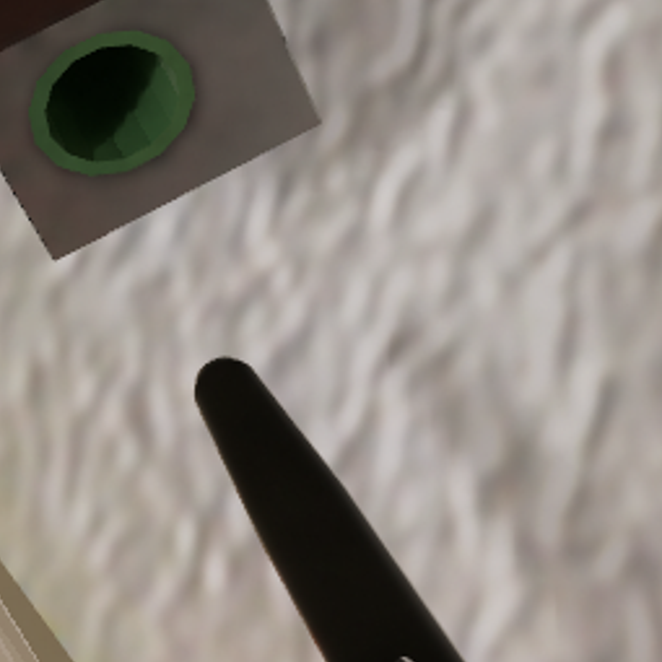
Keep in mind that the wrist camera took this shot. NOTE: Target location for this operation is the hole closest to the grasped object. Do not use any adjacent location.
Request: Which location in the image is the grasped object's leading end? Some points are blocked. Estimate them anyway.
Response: (214, 370)
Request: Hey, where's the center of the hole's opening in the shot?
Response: (112, 104)
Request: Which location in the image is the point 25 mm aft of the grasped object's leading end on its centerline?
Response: (367, 617)
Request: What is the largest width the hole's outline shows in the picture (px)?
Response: 140 px
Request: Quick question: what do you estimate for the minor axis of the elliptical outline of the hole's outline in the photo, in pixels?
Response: 109 px
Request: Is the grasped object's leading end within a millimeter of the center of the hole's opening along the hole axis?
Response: no
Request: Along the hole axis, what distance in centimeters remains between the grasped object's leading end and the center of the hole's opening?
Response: 1.1 cm
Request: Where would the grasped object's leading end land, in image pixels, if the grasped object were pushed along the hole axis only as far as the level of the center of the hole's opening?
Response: (173, 287)
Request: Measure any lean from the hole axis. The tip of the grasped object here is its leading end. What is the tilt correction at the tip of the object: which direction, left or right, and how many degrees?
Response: Right, 4°
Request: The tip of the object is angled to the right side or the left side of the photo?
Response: It is angled to the left side.
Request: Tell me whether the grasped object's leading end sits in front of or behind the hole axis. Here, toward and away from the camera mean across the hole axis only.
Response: behind
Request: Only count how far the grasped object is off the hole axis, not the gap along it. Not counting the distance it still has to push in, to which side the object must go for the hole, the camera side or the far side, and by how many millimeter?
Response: To the camera side, 20 mm.
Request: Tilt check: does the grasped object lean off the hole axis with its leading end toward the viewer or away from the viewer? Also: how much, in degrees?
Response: toward, 15°
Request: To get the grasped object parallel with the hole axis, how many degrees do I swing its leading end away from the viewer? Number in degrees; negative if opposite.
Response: 15
